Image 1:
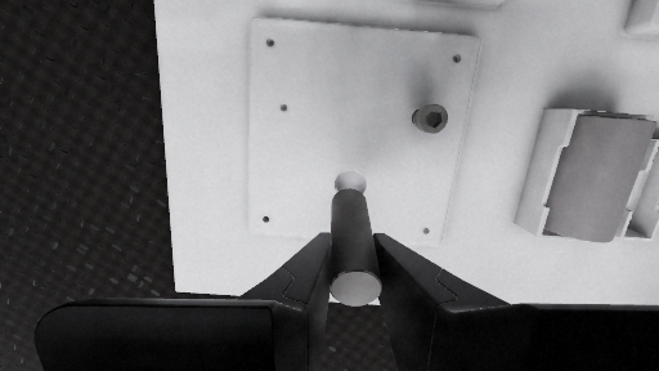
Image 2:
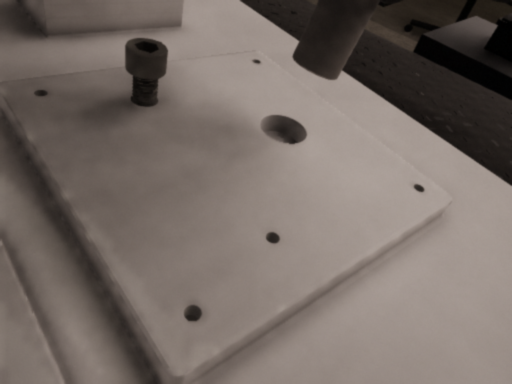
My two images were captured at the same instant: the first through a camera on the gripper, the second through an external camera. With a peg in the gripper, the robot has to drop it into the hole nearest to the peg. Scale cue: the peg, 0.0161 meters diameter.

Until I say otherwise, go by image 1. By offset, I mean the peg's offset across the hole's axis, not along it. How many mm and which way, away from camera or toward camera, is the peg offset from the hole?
1 mm away from the camera.
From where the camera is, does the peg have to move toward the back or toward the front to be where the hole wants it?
front
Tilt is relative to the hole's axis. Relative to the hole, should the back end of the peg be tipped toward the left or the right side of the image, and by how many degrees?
Toward the right side, 4 degrees
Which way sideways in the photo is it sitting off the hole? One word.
left
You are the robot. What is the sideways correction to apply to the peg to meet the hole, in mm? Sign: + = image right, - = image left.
+3 mm
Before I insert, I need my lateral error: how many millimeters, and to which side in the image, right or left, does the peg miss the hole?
3 mm, left
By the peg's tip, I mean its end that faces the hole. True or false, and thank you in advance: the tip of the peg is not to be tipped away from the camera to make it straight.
False
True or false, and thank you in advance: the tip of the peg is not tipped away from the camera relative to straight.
True
